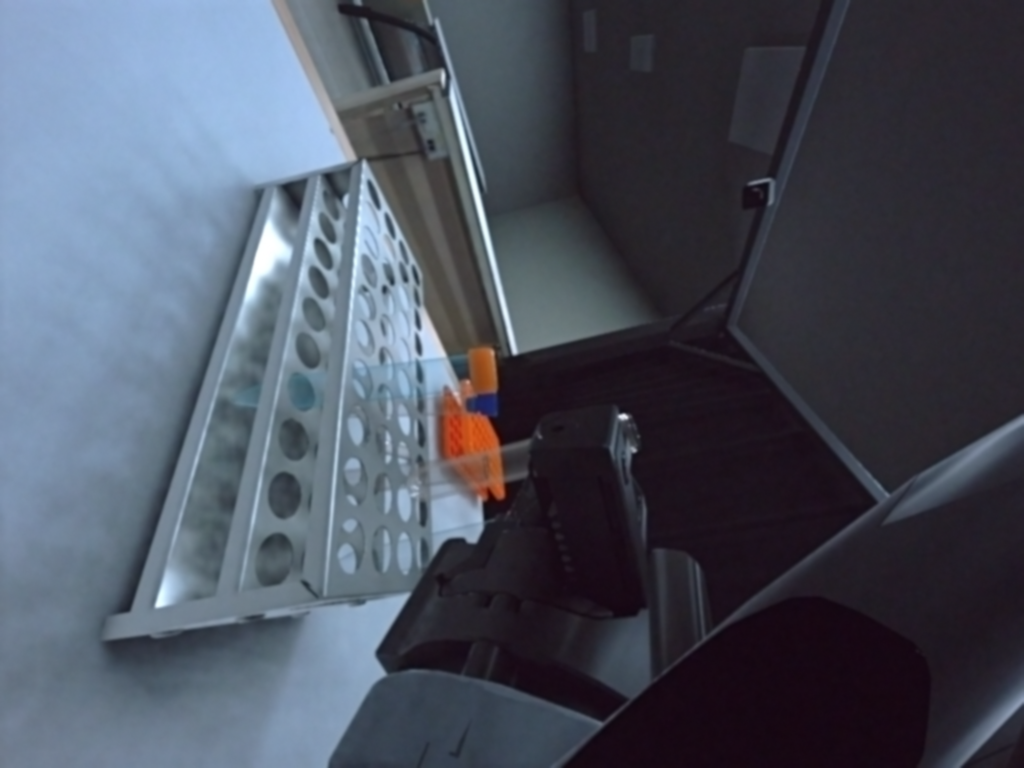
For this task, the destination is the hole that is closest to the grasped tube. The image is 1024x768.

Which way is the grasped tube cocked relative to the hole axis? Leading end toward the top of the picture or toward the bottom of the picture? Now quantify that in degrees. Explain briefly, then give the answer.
Leading end at (408, 487)
50 mm back along its center line: (517, 460)
If it were straight, that would be at (519, 467)
The difference has a component of 6.5 px toward the top of the picture
At about 2.4 px/mm, that's 6.5 / 2.4 = 2.7 mm
Its rear end leans asin(2.7 / 50) = 3° that way, so its leading end points toward the bottom of the picture
Answer: down, 3 degrees

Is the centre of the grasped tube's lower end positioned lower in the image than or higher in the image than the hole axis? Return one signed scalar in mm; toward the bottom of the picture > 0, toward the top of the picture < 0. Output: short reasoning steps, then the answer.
Leading end at (408, 487), hole at (383, 493)
Gap along the axis ≈ 12.4 mm
Pushed straight in, it lands at (382, 492)
Its miss has a component of 0.7 px toward the top of the picture
Scale that way ≈ 2.31 px/mm
Offset = 0.7 / 2.31 = 0.3 mm
Answer: -0.3

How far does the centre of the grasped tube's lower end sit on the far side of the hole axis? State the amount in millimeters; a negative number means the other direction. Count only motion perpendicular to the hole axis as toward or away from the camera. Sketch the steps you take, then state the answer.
Leading end at (408, 487), hole at (383, 493)
Gap along the axis ≈ 12.4 mm
Pushed straight in, it lands at (382, 492)
Its miss has a component of 1.8 px nearer to the camera
Scale that way ≈ 1.06 px/mm
Offset = 1.8 / 1.06 = 1.7 mm
Answer: -1.7

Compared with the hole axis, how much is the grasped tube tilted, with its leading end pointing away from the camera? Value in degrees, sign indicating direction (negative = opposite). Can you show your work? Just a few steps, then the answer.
If it were straight, the grasped tube would be seen about 68° from end-on
It's seen about 63° from end-on
Its rear end leans 68 - 63 = 5° nearer to the camera, so its leading end points further from the camera
Answer: 5
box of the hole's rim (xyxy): [373, 472, 393, 514]
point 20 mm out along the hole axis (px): (426, 485)
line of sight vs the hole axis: 64 degrees
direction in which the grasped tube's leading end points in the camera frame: [-0.96, 0.27, 0.13]
